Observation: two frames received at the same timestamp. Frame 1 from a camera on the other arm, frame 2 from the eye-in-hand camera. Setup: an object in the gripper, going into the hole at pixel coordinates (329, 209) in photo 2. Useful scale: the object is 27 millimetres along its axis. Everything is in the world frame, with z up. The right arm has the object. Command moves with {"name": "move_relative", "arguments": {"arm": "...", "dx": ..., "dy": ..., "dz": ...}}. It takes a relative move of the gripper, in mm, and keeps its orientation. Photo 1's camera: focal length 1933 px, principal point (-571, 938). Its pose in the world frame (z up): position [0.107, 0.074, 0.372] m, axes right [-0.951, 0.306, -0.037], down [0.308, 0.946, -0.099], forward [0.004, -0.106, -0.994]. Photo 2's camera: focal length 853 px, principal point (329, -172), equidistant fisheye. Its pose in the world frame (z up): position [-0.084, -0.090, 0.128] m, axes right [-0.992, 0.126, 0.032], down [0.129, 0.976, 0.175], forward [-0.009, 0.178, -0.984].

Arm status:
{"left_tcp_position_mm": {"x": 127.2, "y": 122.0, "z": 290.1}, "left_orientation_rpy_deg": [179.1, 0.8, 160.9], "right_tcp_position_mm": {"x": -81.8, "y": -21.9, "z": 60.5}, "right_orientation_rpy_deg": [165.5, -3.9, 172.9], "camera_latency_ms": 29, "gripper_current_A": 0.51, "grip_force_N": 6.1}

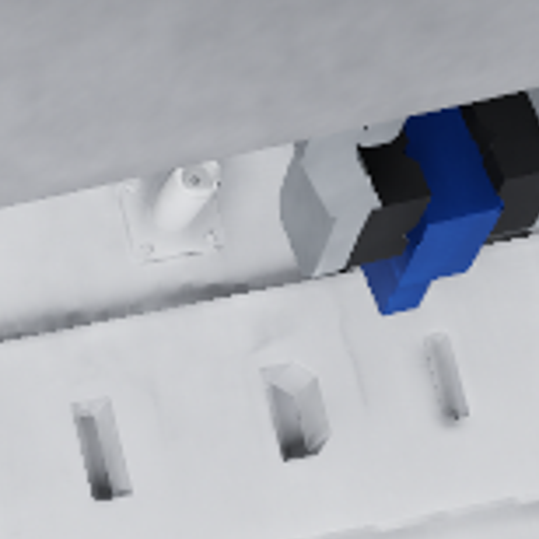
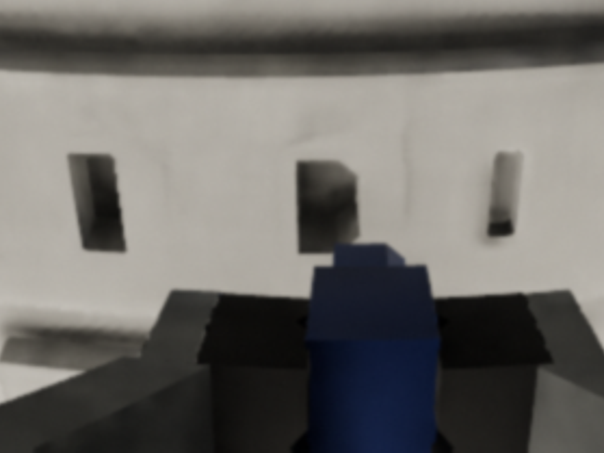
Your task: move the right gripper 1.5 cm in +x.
{"name": "move_relative", "arguments": {"arm": "right", "dx": 15.0, "dy": 0.0, "dz": 0.0}}

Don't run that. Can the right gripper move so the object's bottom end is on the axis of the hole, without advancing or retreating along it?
{"name": "move_relative", "arguments": {"arm": "right", "dx": 4.9, "dy": 9.8, "dz": 0.0}}
